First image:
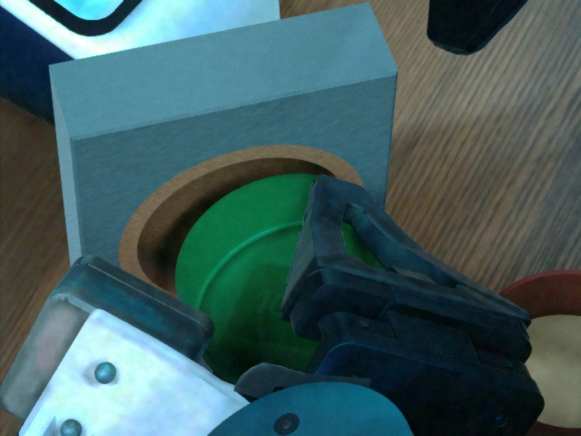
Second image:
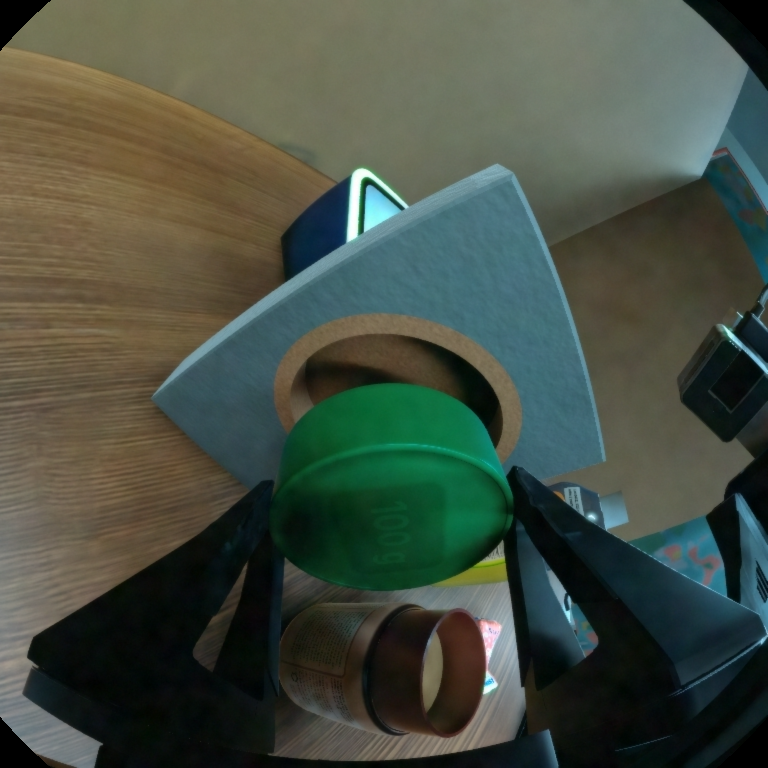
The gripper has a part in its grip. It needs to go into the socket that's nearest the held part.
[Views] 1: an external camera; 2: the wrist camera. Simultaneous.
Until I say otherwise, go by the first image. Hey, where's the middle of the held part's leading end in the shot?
(280, 263)
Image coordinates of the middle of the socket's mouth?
(243, 230)
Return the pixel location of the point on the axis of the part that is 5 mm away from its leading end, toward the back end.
(284, 272)
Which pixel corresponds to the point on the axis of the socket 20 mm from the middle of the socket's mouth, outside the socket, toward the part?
(261, 280)
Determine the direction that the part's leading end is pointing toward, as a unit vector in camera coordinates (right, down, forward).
[-0.25, -0.57, 0.79]
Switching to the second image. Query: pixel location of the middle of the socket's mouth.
(392, 427)
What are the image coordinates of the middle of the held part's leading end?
(387, 475)
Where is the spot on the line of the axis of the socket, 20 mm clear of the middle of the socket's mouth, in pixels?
(381, 479)
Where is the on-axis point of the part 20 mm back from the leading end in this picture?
(392, 526)
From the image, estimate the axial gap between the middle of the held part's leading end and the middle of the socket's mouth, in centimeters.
1.18 cm
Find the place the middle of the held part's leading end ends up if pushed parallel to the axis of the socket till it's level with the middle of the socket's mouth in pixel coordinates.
(394, 447)
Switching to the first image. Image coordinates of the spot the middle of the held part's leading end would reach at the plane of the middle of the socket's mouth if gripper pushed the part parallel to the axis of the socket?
(270, 234)
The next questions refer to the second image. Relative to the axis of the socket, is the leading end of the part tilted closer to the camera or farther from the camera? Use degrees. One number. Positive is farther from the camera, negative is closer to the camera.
12
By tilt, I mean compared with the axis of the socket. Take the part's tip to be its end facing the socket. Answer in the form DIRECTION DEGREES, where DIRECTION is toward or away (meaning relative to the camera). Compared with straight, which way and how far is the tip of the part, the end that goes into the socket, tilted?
away 12
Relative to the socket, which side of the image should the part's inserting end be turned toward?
Right
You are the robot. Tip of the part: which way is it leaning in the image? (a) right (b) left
b
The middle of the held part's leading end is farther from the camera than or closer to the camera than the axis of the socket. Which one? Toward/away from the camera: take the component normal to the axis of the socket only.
farther
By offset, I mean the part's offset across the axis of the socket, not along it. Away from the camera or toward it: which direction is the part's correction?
Toward the camera.
